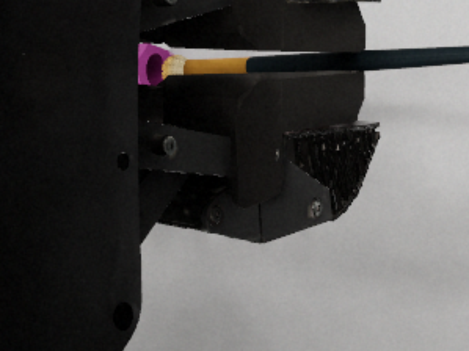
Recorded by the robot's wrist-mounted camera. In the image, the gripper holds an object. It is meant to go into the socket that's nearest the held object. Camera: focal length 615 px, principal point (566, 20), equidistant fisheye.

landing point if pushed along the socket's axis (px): (149, 71)
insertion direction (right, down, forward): [-0.97, 0.08, 0.23]
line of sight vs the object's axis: 40 deg
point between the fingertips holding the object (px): (352, 61)
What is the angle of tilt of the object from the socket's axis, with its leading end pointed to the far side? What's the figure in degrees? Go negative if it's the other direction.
0
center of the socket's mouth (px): (155, 70)
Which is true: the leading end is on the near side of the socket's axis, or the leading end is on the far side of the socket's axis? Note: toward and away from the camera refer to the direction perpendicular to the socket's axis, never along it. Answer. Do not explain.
near side
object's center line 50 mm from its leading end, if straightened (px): (248, 66)
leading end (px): (165, 70)
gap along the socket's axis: 11 mm
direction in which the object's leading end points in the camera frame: [-0.97, 0.07, 0.22]
